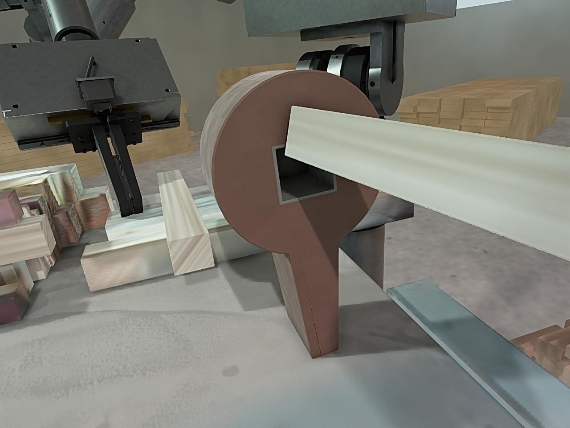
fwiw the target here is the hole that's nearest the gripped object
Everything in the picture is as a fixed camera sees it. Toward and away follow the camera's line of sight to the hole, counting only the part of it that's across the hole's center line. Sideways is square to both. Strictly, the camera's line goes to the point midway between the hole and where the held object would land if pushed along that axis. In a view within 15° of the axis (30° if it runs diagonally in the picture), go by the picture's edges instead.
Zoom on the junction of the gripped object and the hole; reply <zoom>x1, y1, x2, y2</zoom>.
<zoom>220, 0, 480, 260</zoom>
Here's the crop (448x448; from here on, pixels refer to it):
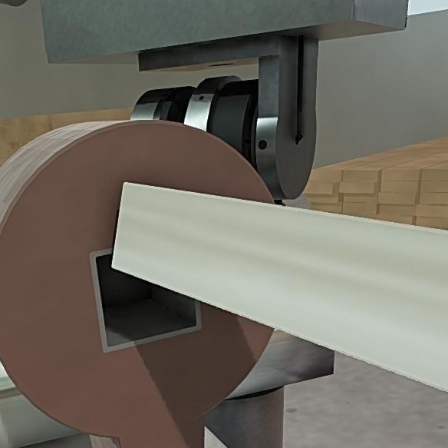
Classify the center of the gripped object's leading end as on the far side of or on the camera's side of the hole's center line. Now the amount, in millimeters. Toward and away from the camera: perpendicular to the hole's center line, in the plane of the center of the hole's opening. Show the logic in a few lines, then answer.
Leading end at (154, 229), hole at (148, 292)
Gap along the axis ≈ 6.4 mm
Pushed straight in, it lands at (142, 225)
Its miss has a component of 34.7 px towards the camera
Scale that way ≈ 4.22 px/mm
Offset = 34.7 / 4.22 = 8.2 mm
So: 8.2 mm to the camera's side
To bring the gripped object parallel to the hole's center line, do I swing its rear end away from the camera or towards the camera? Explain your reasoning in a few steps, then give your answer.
If it were straight, the gripped object would be seen about 24° from end-on
It's seen about 35° from end-on
Its rear end leans 35 - 24 = 11° away from the camera, so its leading end points towards the camera
So: Towards
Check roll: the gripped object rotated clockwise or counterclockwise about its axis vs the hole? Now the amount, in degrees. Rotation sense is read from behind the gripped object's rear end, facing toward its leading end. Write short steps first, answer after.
Across its leading end, its midline runs from (147, 270) to (160, 187)
Matched to the hole, that would run from (157, 269) to (150, 187)
So it's rolled about 17° clockwise
So: 17° clockwise
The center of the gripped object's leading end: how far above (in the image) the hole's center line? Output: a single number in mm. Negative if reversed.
12.4
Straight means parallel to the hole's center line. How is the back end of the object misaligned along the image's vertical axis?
Tilted up
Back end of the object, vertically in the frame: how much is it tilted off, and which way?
5°, up
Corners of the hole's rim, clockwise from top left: (95, 256), (189, 237), (196, 325), (107, 347)
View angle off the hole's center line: 26°
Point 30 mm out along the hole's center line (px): (210, 331)
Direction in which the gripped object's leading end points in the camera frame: [-0.50, -0.31, 0.80]
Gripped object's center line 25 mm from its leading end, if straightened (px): (210, 250)
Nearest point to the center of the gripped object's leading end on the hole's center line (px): (159, 299)
